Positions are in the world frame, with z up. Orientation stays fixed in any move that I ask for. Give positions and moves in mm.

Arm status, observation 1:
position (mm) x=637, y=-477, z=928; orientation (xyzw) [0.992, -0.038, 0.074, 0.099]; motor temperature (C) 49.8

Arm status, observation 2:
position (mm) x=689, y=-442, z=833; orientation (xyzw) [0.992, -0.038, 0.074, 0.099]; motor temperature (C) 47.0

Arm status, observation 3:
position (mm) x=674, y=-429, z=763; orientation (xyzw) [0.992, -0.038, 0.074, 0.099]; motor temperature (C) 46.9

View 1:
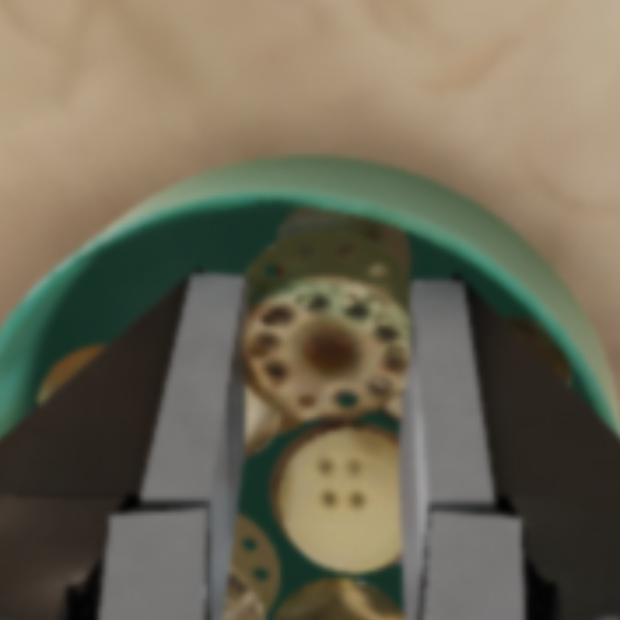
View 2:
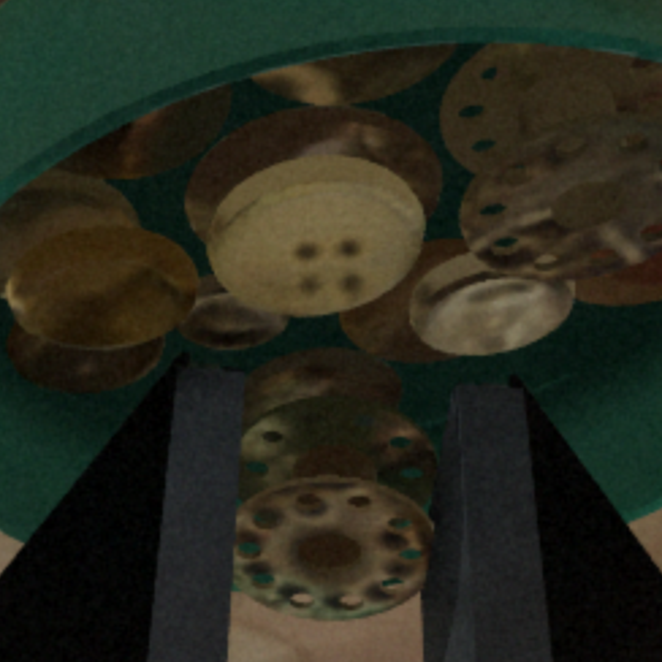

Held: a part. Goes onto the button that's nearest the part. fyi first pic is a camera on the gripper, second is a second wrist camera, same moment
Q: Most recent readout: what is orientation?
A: [0.992, -0.038, 0.074, 0.099]
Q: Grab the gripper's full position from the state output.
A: x=674, y=-429, z=763
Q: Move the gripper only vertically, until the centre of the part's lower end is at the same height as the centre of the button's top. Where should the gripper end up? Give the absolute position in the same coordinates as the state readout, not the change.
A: x=674, y=-429, z=755
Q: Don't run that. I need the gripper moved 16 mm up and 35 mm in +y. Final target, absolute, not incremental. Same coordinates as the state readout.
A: x=674, y=-394, z=779
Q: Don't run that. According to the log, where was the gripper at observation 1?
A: x=637, y=-477, z=928
